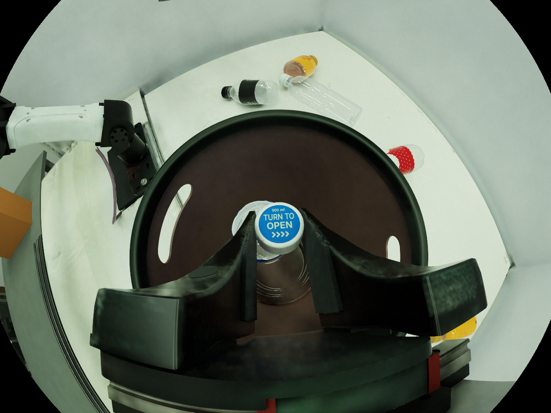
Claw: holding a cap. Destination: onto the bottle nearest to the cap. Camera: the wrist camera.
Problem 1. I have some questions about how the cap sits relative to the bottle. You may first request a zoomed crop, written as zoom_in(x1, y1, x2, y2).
zoom_in(230, 190, 350, 310)
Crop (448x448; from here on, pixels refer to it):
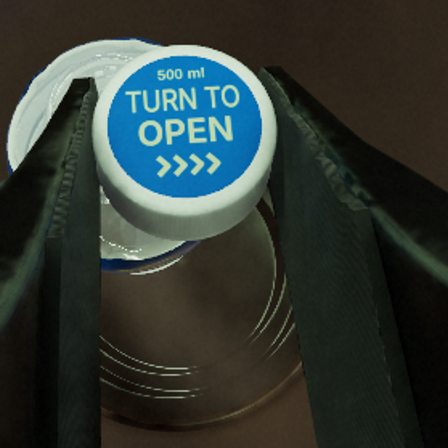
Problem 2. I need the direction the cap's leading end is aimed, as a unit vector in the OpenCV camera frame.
[0.01, 0.46, 0.89]
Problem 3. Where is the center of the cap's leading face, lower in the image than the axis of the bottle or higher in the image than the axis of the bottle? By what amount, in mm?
Lower, 11.6 mm
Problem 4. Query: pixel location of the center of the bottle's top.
(108, 111)
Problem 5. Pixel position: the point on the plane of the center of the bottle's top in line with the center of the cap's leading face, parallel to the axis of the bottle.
(181, 168)
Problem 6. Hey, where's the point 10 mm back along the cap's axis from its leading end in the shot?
(184, 135)
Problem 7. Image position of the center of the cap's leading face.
(183, 156)
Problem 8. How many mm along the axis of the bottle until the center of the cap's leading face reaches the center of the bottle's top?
Hard to tell when looking along the axis: roughly 10 to 26 mm. A look from the side would settle it.
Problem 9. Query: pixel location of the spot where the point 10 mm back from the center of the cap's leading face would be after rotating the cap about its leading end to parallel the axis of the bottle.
(185, 146)
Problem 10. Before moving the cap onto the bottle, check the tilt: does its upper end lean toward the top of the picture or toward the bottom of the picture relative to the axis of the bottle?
Up
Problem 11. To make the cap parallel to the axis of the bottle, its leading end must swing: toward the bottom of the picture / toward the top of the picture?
Up
